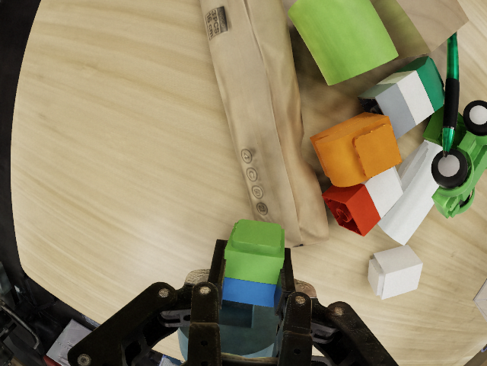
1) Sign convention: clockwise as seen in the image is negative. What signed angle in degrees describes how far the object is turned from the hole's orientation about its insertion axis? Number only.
-5
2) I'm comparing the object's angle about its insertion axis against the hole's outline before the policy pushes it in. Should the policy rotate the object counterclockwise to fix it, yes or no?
Yes.
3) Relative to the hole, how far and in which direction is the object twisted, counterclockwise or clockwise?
It's twisted 5° clockwise.
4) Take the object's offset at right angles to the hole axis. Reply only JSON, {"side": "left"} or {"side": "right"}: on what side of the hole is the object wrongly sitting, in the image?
{"side": "right"}
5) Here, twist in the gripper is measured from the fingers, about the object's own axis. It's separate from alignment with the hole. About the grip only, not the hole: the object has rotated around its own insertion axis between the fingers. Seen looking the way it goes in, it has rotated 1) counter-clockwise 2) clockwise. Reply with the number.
2
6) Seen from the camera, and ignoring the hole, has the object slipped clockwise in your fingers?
Yes
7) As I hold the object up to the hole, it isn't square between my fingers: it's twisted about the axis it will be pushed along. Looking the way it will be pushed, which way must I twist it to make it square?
Counterclockwise
